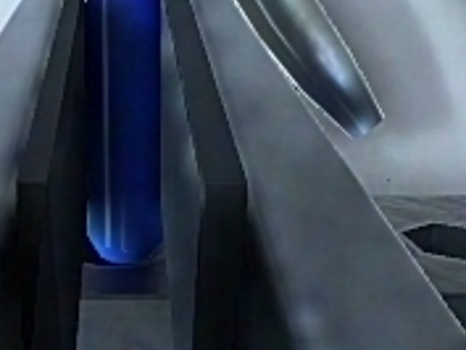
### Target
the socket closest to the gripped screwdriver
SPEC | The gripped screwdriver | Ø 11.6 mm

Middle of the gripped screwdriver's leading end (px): (126, 252)
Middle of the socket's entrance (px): (112, 243)
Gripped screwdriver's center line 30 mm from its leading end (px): (125, 47)
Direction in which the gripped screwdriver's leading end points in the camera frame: [0.01, 0.96, 0.29]
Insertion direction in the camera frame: [0.01, 0.96, 0.28]
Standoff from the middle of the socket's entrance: 1 mm
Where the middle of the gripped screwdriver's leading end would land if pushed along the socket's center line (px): (126, 257)
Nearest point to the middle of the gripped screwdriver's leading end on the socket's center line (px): (112, 238)
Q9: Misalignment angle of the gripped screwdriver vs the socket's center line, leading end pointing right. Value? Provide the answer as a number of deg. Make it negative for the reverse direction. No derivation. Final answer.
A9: 0
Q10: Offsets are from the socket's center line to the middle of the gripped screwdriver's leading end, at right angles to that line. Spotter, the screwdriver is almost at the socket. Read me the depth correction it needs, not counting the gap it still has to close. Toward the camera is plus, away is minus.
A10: -5 mm
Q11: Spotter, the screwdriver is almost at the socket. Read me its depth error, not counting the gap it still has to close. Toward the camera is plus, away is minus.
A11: +5 mm
